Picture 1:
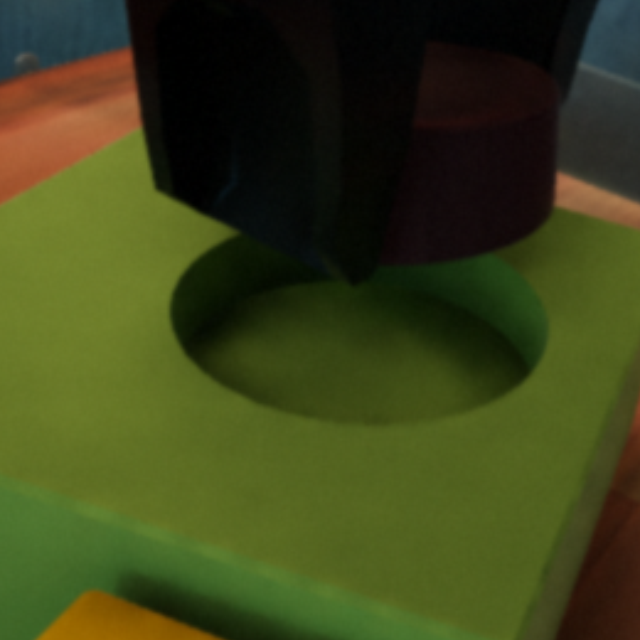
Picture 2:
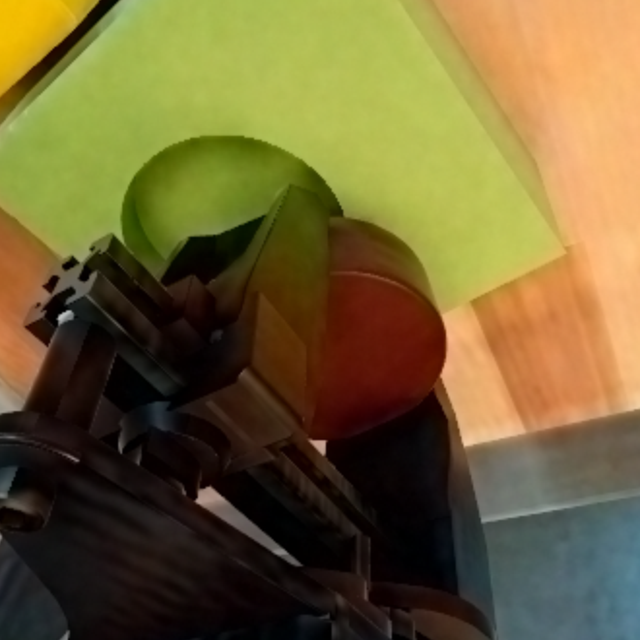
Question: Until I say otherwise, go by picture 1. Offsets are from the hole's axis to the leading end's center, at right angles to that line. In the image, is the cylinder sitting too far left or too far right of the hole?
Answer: Right

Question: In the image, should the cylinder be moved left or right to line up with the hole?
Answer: Left

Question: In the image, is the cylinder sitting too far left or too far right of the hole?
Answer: Right

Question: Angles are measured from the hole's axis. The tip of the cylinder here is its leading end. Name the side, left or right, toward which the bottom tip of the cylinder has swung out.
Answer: right

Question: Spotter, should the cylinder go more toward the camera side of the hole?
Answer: Yes

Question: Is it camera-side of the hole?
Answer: No.

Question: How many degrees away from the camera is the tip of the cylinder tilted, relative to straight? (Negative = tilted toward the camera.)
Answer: -6°

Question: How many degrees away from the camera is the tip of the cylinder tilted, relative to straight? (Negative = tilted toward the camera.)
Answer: -6°

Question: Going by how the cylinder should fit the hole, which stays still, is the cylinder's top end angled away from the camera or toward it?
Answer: The top end is angled 6 degrees away from the camera.
